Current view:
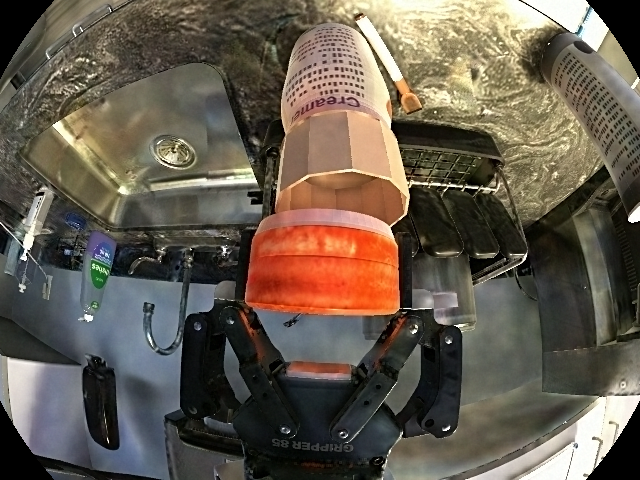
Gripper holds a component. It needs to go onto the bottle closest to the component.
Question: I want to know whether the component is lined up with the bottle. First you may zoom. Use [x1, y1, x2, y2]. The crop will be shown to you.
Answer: [190, 120, 460, 390]
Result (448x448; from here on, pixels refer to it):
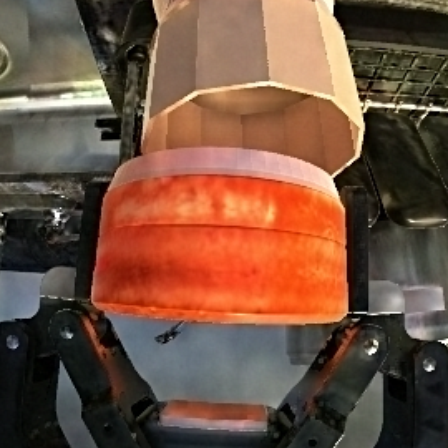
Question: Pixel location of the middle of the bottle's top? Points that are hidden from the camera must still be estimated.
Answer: (253, 152)
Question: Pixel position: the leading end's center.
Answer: (224, 188)
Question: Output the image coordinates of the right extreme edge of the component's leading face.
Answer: (334, 191)
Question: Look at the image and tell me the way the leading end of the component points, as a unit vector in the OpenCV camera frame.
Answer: [0.05, -0.97, 0.25]
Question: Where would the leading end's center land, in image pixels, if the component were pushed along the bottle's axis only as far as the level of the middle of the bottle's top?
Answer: (224, 167)
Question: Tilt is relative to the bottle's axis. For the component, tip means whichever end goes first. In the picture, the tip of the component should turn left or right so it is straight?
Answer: left
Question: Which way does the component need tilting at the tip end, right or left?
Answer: Left
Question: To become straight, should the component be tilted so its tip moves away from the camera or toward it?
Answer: It should be tilted so its tip moves away from the camera.
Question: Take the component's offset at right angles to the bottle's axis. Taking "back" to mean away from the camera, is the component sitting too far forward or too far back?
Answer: too far back
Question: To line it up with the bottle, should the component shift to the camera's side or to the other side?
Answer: the camera's side
